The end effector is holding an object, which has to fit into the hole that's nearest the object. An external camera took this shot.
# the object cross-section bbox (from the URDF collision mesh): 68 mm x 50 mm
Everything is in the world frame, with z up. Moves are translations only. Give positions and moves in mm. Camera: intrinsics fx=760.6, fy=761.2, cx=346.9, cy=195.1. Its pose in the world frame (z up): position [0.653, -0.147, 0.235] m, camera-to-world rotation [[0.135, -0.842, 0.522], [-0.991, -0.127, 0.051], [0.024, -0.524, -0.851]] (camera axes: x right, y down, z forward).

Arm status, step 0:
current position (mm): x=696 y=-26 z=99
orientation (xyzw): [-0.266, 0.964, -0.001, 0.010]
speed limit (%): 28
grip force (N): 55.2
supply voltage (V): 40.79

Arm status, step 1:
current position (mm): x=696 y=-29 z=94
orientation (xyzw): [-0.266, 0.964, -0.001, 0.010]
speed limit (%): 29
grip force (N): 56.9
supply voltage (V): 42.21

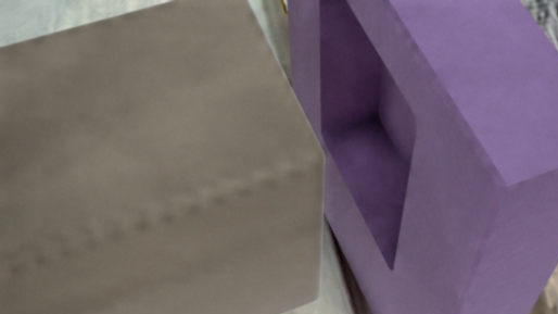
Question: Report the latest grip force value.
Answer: 56.9 N
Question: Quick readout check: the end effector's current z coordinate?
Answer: 94
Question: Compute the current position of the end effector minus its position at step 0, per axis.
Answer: x=0 y=-3 z=-5
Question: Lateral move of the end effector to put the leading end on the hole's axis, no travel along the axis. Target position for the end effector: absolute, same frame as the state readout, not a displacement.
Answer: x=698 y=-28 z=91
